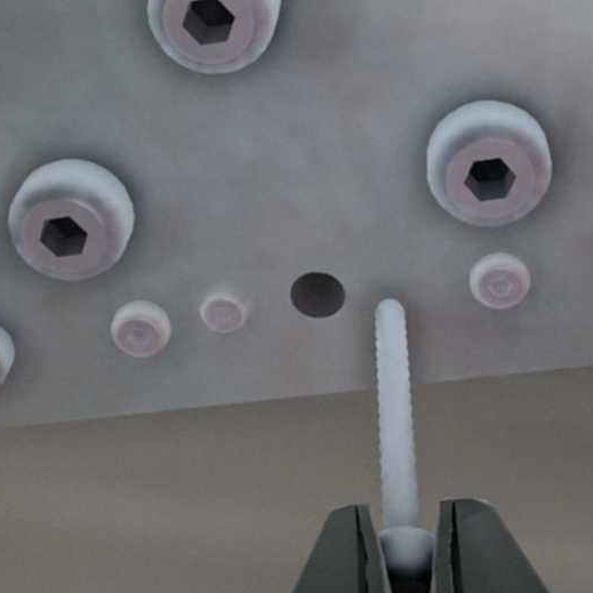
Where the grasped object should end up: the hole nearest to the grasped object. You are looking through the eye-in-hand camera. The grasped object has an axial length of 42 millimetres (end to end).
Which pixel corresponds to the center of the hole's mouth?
[317, 295]

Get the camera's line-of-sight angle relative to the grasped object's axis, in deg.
33.6 degrees

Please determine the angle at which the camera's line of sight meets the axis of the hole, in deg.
34.4 degrees

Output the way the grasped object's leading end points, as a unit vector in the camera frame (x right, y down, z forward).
[-0.02, -0.44, 0.90]

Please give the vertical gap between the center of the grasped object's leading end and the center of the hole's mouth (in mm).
2.0 mm

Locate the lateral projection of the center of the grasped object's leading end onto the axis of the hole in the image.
[316, 305]

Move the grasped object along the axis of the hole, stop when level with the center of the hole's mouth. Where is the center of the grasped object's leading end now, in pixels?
[390, 298]

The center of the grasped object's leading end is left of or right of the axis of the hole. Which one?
Right

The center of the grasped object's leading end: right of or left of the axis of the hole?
Right

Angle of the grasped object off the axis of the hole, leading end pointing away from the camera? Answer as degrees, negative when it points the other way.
1.5

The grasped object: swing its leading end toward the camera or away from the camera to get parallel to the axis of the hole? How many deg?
Toward, 1.5 degrees

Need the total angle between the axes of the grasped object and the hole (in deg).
3.3 degrees
